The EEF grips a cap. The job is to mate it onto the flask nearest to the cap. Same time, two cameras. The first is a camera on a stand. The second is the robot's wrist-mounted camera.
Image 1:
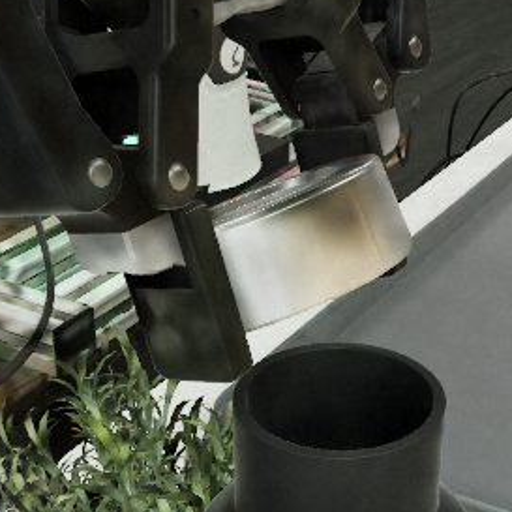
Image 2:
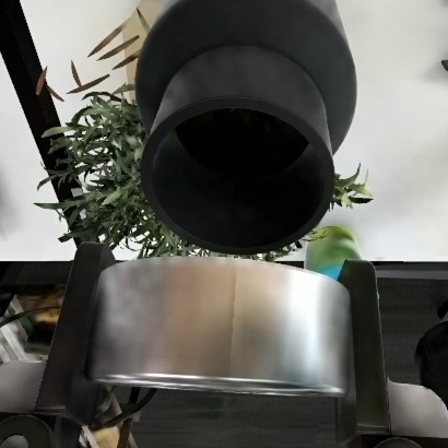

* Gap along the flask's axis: 22.9 mm
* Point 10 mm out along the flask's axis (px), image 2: [234, 212]
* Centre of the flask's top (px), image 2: [237, 186]
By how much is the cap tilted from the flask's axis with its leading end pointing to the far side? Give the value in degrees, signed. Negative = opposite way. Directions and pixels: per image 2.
-29.0
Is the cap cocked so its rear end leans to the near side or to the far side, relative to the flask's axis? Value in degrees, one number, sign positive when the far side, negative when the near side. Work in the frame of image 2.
29.0
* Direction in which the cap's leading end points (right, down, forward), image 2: [0.05, -0.94, 0.33]
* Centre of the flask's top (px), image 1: [340, 395]
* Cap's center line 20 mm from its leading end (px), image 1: [262, 209]
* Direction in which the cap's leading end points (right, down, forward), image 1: [0.34, 0.90, 0.27]
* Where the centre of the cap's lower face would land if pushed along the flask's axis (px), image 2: [232, 225]
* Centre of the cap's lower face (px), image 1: [297, 290]
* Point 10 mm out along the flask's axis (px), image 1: [342, 358]
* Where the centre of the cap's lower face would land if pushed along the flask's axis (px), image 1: [297, 375]
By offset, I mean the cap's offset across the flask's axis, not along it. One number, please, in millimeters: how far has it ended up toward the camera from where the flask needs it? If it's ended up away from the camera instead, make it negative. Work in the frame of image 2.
-13.1 mm
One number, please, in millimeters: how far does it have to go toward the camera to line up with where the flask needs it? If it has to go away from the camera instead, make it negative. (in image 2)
+13.1 mm
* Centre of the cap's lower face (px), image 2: [225, 289]
